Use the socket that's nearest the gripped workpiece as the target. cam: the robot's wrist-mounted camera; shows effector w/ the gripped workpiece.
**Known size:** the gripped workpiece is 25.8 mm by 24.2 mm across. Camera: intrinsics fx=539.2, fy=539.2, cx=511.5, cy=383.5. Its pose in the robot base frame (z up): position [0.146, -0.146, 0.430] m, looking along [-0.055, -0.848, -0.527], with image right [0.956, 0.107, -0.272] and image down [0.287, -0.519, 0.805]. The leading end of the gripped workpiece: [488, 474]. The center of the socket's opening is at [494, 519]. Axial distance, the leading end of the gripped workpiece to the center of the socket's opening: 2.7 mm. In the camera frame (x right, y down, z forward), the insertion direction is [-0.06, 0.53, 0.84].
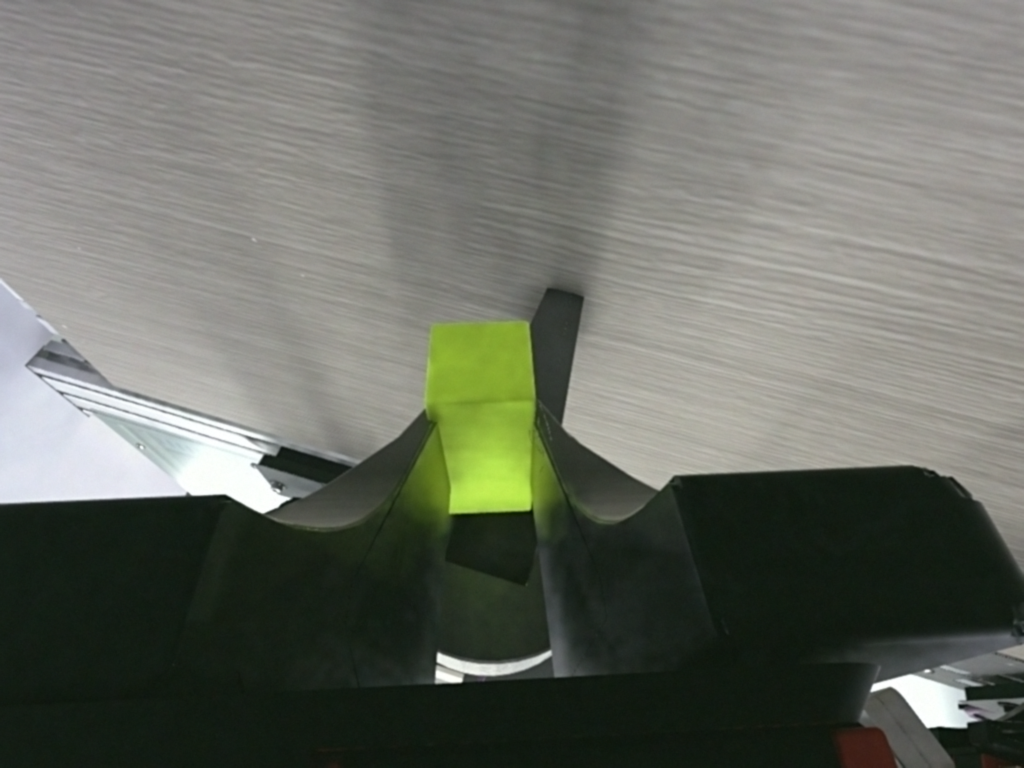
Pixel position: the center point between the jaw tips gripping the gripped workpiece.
[483, 393]

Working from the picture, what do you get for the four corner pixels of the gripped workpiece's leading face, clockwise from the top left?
[450, 440], [526, 438], [531, 511], [447, 515]

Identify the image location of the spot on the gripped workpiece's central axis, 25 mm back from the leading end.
[485, 424]

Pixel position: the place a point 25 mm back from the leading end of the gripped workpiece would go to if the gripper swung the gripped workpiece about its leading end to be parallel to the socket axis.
[490, 437]

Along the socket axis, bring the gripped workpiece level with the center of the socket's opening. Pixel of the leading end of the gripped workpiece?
[488, 477]

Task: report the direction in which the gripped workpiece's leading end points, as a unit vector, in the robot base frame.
[0.16, -0.98, 0.13]

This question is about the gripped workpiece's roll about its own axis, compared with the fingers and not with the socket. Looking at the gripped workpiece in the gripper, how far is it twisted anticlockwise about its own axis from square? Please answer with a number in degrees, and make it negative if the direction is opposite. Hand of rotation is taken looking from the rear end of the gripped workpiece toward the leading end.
0

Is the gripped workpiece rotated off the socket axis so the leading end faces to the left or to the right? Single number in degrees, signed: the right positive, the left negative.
4

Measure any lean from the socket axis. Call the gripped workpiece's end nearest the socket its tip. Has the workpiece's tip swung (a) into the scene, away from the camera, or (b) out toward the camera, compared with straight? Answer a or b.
b

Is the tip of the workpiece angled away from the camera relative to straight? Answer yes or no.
no

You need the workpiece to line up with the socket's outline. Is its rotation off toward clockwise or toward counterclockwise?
It's off toward counterclockwise.

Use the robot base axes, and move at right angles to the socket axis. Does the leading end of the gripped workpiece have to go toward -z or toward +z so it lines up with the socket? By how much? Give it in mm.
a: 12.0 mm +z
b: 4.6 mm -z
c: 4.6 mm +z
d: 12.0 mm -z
a

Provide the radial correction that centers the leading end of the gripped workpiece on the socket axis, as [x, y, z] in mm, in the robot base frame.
[5.3, 0.3, 12.0]

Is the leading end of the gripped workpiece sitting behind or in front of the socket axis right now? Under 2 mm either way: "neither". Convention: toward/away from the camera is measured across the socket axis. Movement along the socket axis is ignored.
behind

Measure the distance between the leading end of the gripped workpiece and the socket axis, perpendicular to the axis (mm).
13.1
